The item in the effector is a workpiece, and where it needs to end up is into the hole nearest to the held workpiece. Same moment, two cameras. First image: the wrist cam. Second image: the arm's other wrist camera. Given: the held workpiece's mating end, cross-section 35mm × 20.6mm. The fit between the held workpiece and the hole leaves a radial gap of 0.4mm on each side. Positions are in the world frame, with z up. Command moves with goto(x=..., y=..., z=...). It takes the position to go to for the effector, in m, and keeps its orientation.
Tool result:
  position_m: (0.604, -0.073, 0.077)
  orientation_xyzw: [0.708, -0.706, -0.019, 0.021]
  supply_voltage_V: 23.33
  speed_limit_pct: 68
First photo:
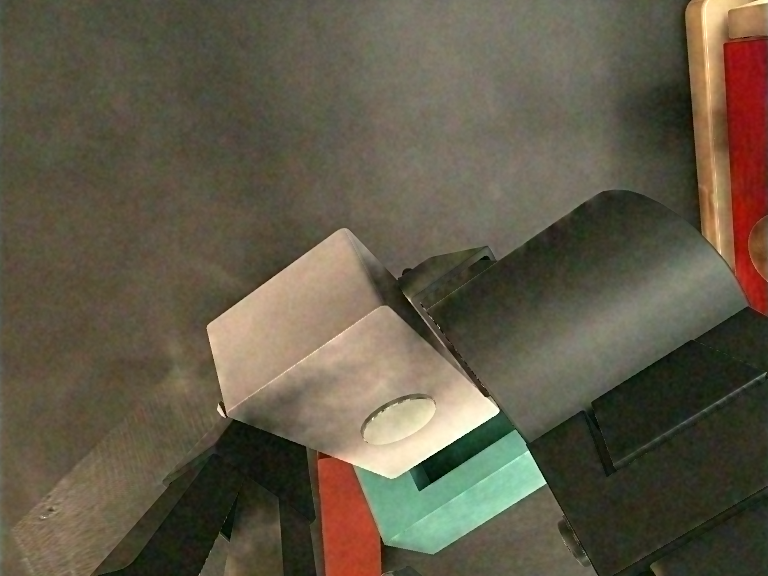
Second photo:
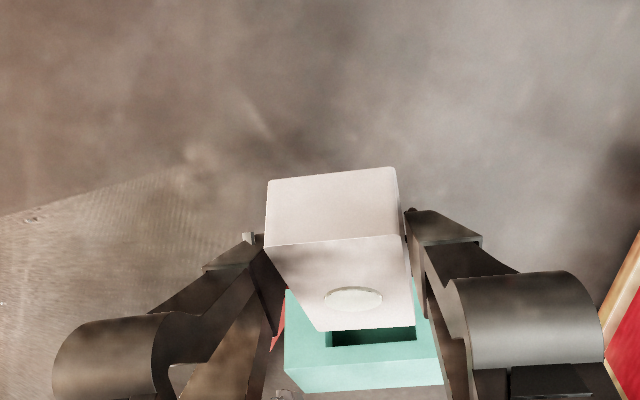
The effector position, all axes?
(0.604, -0.073, 0.077)
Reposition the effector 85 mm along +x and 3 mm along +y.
goto(x=0.689, y=-0.070, z=0.077)
